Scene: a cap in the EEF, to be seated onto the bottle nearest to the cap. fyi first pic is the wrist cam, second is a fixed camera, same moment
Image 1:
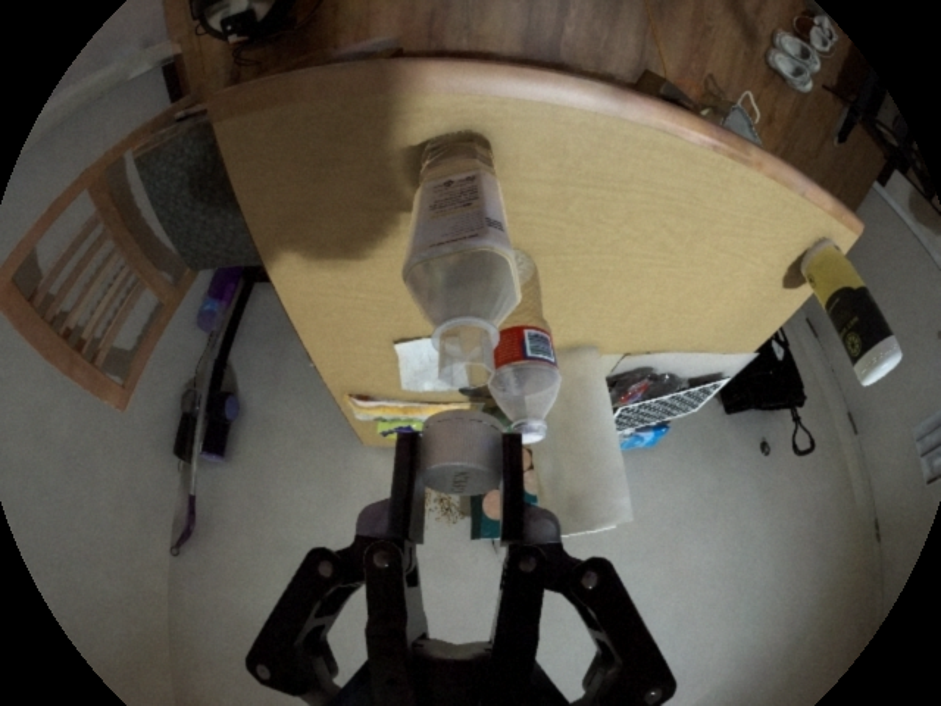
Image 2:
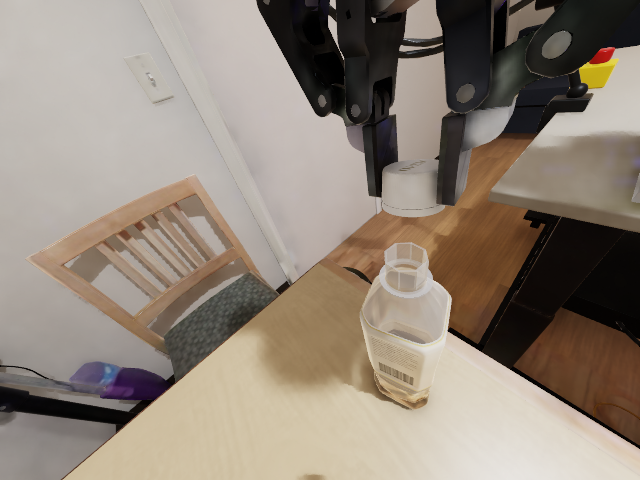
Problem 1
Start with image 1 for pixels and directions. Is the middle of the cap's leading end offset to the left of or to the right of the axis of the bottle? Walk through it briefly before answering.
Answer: Leading end at [463, 431], bottle at [466, 376]
Gap along the axis ≈ 29.6 mm
Pushed straight on, it lands at [461, 364]
Its miss has a component of 5.0 px to the left
Scale that way ≈ 2.3 px/mm
Offset = 5.0 / 2.3 = 2.2 mm
Final answer: left
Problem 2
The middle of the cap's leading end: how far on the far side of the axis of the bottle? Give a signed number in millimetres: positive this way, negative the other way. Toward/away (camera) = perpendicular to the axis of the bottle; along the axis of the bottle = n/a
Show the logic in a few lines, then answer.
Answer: Image 1: leading end at [463, 431], bottle at [466, 376]
Image 2: leading end at [412, 205], bottle at [405, 256]
Let g be the gap along the axis, d the offset away from image 1's camera, and s the offset to the right in image 1
s ≈ -2.2 mm
In image 1 it looks 20.8 mm out along the axis: 0.87 g + 0.49 d = 20.8
In image 2 it looks 27.8 mm out along the axis: 0.69 g - 0.65 d - 0.32 s = 27.8
Solving: g = 29.7 mm, d = -10.2 mm
Final answer: -10.2
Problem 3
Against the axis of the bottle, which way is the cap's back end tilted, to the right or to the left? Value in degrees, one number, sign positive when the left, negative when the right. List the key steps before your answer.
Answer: Leading end at [463, 431]
20 mm back along its center line: [460, 479]
If it were straight, that would be at [464, 482]
The difference has a component of 4.0 px to the left
At about 2.82 px/mm, that's 4.0 / 2.82 = 1.4 mm
Its back end leans asin(1.4 / 20) = 4° that way, so its leading end points to the right
Final answer: +4
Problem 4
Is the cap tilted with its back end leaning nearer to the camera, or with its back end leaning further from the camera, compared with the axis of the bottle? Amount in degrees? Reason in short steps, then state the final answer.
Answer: If it were straight, the cap would be seen about 70° from end-on
It's seen about 60° from end-on
Its back end leans 70 - 60 = 10° nearer to the camera, so its leading end points further from the camera
Final answer: nearer, 10 degrees
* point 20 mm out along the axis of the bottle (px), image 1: [468, 417]
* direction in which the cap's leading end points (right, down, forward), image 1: [0.04, -0.73, 0.68]
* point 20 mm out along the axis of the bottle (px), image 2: [406, 230]
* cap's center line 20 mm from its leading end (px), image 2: [413, 167]
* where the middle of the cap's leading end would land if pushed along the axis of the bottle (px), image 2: [410, 244]
